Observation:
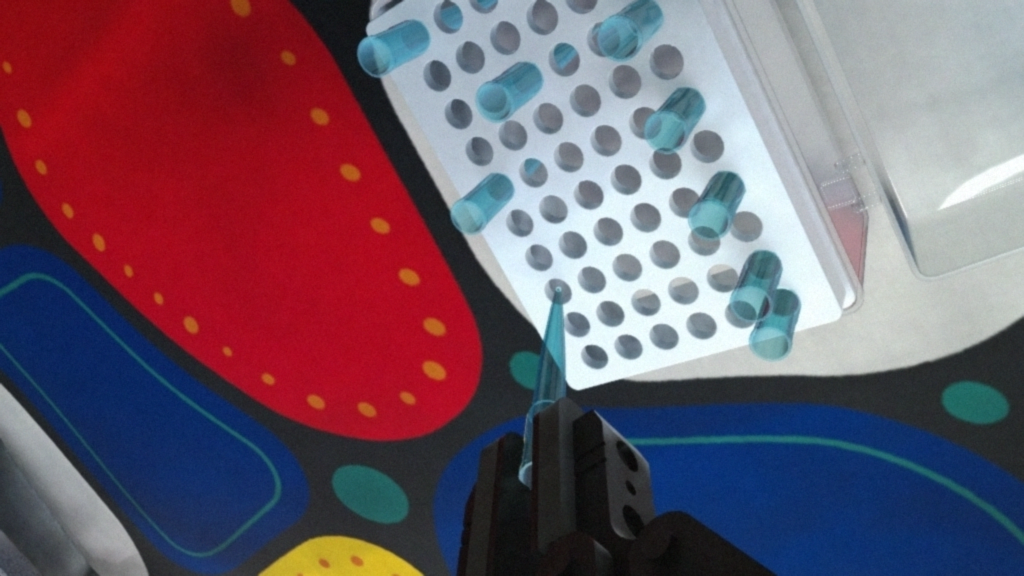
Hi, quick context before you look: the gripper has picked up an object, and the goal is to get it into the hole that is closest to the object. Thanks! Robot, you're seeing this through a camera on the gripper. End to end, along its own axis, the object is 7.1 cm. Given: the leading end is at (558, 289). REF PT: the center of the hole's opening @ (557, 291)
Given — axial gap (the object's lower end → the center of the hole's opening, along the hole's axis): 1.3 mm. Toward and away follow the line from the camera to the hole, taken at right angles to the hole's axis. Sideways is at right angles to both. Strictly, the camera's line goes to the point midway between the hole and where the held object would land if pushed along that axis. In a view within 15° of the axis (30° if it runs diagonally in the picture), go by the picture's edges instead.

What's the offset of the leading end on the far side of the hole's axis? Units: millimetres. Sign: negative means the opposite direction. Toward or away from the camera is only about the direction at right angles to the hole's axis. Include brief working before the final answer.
Leading end at (558, 289), hole at (557, 291)
Gap along the axis ≈ 1.3 mm
Pushed straight in, it lands at (560, 287)
Its miss has a component of 5.1 px towards the camera
Scale that way ≈ 3.11 px/mm
Offset = 5.1 / 3.11 = 1.6 mm
Answer: -1.6
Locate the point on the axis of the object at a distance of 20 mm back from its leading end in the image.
(554, 331)
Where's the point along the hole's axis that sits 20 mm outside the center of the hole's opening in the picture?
(530, 330)
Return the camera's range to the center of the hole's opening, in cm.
23.4 cm
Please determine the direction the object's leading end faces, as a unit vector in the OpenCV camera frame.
[0.09, -0.51, 0.86]
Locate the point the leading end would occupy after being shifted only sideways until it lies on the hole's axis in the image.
(555, 293)
